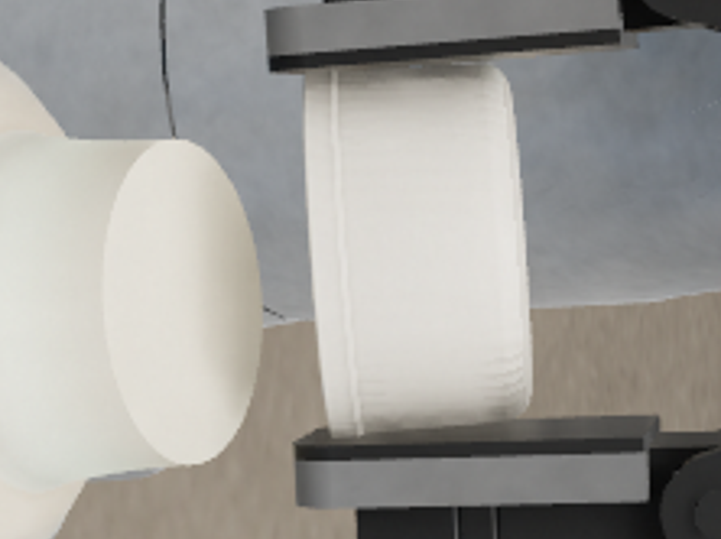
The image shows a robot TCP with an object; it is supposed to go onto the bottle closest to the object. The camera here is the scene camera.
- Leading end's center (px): [318, 254]
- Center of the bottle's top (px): [186, 301]
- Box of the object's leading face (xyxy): [302, 71, 334, 440]
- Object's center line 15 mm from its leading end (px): [457, 244]
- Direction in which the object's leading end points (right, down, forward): [-0.99, 0.07, 0.07]
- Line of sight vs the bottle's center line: 61°
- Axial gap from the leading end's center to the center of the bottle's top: 9.5 mm
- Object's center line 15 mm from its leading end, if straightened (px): [445, 246]
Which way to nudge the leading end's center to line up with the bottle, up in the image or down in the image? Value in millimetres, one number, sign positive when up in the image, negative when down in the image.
-4.1
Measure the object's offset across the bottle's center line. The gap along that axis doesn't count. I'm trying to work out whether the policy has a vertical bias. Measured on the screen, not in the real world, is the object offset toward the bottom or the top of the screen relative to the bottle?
Top
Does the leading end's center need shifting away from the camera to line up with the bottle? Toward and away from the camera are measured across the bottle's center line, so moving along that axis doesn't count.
No
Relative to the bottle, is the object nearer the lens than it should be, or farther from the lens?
Farther
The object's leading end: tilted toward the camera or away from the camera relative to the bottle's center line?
Toward
